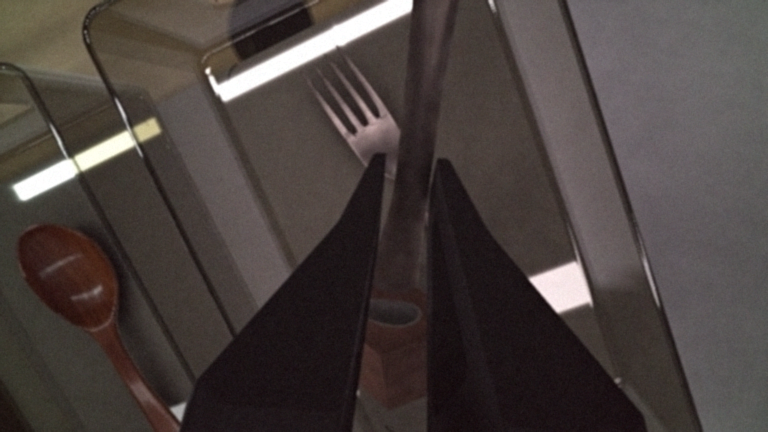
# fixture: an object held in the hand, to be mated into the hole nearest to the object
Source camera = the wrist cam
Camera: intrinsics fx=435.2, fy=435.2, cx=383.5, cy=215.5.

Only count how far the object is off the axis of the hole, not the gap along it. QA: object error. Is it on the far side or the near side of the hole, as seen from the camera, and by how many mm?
Far side, 6.2 mm
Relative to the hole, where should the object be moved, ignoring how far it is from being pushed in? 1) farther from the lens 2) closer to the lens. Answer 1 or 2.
2
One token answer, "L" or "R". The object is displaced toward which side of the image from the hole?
R
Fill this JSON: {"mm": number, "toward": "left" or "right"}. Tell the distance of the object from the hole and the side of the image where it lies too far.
{"mm": 1.5, "toward": "right"}
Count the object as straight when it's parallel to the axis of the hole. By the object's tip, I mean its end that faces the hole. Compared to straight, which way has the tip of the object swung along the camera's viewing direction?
Away from the camera
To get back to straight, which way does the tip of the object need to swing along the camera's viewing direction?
Toward the camera
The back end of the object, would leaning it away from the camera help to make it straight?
Yes
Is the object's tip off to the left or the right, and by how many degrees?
The left, 7°
